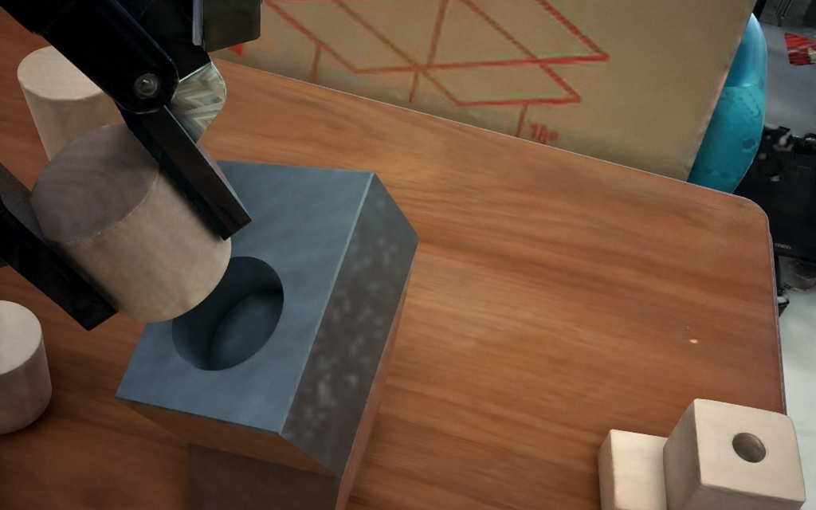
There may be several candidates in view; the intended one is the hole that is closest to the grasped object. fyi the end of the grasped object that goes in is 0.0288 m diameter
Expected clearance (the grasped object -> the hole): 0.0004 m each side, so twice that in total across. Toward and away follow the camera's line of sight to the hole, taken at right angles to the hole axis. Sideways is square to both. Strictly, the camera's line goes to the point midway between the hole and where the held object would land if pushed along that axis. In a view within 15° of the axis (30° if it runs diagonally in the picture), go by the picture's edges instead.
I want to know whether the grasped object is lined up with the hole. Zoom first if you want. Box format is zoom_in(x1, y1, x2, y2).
zoom_in(0, 130, 340, 470)
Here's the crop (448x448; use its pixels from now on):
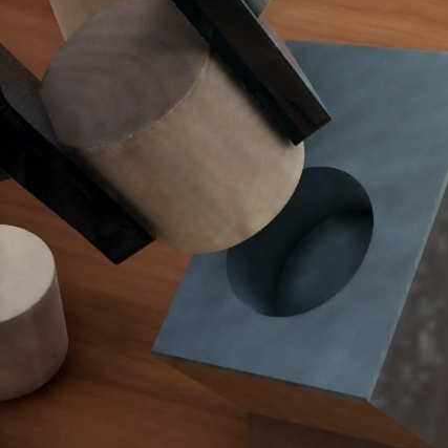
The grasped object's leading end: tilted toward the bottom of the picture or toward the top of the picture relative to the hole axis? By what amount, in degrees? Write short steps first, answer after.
Leading end at (225, 178)
20 mm back along its center line: (159, 107)
If it were straight, that would be at (153, 117)
The difference has a component of 11.1 px toward the top of the picture
At about 6.73 px/mm, that's 11.1 / 6.73 = 1.6 mm
Its tail end leans asin(1.6 / 20) = 5° that way, so its leading end points toward the bottom of the picture
Answer: down, 5 degrees
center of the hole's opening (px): (298, 239)
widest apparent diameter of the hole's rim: 168 px
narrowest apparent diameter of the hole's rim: 125 px
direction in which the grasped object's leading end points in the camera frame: [0.31, 0.54, 0.78]
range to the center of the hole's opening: 23.1 cm
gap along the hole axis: 23.7 mm
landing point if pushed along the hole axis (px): (297, 239)
